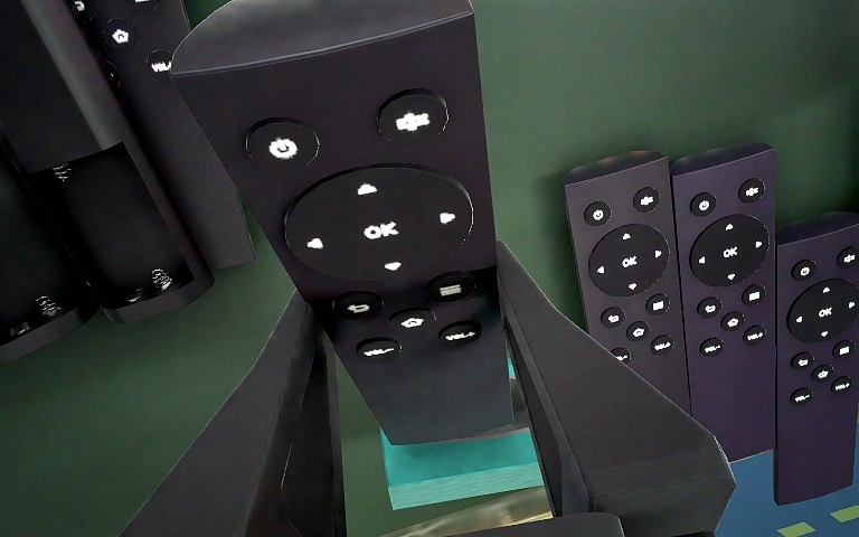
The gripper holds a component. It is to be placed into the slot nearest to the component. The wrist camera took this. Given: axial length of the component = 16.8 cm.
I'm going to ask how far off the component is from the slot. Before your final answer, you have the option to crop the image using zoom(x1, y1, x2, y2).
zoom(260, 87, 710, 537)
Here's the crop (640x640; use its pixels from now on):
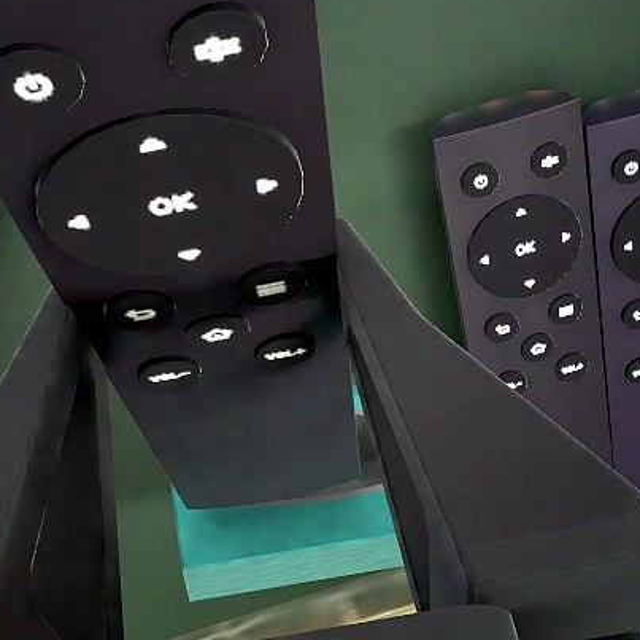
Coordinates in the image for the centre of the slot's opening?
(320, 456)
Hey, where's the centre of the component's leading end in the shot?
(269, 469)
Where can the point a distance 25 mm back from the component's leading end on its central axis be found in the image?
(257, 431)
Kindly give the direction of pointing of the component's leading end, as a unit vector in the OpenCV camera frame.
[0.14, 0.52, 0.84]
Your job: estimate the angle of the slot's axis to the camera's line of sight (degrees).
18
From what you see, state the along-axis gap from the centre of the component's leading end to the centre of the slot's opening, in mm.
12.4
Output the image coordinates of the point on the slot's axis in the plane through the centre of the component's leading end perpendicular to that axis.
(324, 441)
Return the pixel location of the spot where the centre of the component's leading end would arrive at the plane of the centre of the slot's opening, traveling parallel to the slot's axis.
(268, 483)
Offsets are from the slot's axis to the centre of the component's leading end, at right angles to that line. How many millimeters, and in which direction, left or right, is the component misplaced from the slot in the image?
12.0 mm, left
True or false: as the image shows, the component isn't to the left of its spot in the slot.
False
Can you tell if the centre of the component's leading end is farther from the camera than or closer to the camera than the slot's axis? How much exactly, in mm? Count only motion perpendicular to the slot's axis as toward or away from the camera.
9.4 mm closer
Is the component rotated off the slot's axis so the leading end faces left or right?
Right
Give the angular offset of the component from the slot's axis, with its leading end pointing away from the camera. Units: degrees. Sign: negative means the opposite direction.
-1
